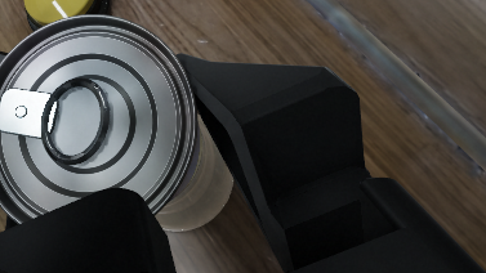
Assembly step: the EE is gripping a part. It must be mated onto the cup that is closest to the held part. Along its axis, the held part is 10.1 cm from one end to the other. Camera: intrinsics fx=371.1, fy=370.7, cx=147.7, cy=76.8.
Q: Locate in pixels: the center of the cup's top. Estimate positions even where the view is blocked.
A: [149, 149]
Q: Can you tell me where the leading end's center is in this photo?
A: [143, 144]
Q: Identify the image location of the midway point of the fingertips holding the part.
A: [101, 103]
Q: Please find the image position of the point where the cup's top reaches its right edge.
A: [203, 147]
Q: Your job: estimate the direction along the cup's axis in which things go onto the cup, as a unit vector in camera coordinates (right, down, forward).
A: [0.21, 0.34, 0.92]
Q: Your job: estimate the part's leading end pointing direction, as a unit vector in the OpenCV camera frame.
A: [0.16, 0.24, 0.96]
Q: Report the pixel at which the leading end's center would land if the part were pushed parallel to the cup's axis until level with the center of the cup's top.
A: [145, 146]
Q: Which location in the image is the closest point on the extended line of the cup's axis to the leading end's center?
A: [147, 147]
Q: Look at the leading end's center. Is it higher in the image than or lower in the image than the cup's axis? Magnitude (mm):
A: 2 mm higher
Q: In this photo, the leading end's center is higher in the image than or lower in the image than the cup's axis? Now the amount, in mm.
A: 2 mm higher
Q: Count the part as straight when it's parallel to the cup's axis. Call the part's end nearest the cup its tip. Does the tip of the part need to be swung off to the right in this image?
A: Yes.
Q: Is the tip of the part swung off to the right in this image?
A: No.
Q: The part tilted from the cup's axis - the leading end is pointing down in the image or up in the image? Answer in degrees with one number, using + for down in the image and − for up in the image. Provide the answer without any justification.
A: -6
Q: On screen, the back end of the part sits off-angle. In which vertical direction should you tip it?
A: Up
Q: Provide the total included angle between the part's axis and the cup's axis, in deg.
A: 6
